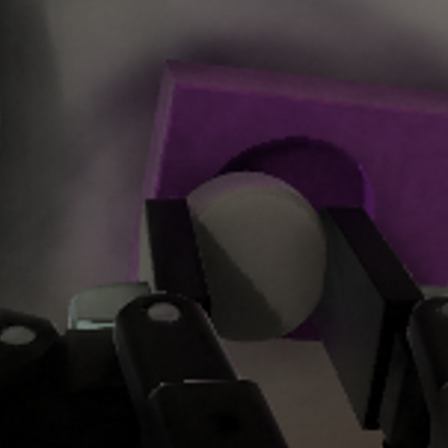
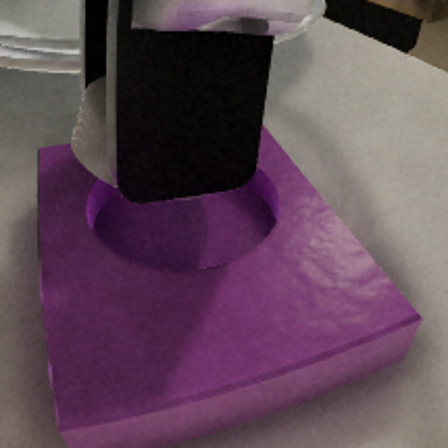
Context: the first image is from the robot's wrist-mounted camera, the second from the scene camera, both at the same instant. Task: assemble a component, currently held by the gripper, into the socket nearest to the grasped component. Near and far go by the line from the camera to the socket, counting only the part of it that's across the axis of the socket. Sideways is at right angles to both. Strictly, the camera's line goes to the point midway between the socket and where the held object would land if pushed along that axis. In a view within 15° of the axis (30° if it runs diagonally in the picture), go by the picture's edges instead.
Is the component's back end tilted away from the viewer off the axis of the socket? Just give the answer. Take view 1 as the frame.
No

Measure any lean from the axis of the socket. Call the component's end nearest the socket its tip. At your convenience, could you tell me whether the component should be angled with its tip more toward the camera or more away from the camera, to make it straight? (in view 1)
Toward

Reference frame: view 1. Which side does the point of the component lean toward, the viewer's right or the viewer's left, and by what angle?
The viewer's left, 7.7°

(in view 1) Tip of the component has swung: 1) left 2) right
1
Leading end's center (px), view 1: [242, 252]
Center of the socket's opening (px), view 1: [285, 223]
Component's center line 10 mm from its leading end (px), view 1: [255, 266]
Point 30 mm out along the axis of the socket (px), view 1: [331, 318]
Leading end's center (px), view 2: [149, 154]
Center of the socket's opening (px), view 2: [182, 198]
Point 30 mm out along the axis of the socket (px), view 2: [178, 31]
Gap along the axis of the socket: 4.7 mm
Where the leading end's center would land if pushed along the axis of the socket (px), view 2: [151, 175]
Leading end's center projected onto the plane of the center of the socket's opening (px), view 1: [236, 238]
